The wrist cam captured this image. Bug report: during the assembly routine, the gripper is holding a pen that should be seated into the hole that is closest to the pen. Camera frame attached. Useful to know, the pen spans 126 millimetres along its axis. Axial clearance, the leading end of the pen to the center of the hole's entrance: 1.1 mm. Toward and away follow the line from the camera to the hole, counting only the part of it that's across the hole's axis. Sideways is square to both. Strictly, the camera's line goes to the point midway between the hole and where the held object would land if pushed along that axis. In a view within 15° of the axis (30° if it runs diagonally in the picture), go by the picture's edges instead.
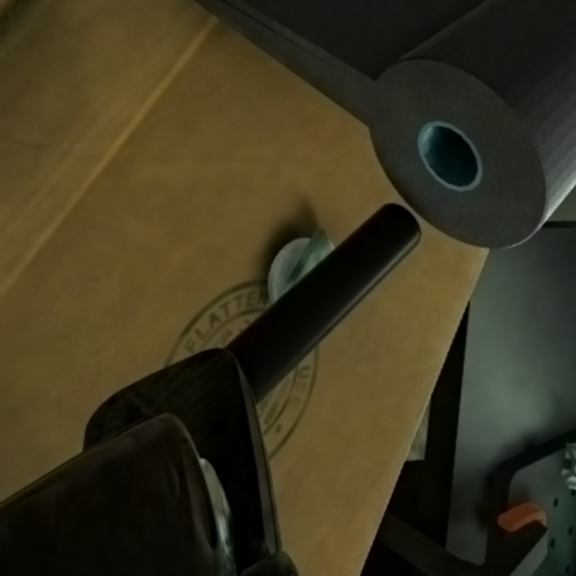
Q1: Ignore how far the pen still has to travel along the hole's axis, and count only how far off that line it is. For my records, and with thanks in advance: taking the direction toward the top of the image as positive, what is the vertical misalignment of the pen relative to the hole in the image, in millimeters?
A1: -3.3 mm
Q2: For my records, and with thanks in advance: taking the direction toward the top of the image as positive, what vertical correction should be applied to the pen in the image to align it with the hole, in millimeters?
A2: +3.3 mm
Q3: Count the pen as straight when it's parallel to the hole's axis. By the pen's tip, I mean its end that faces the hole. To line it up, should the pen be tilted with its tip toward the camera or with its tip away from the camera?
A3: Tilt it 3° with its tip away from the camera.
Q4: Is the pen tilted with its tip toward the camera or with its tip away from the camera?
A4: It's tilted 3° with its tip toward the camera.
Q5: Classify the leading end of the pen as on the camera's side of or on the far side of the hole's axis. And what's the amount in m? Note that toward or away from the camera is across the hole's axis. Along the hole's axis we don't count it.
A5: Far side, 0.0225 m
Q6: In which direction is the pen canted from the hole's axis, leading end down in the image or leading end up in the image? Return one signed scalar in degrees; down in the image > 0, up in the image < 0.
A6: 0
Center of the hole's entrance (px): (449, 156)
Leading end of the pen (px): (405, 220)
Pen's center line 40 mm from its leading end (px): (253, 364)
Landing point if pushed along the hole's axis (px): (408, 217)
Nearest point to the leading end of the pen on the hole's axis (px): (445, 159)
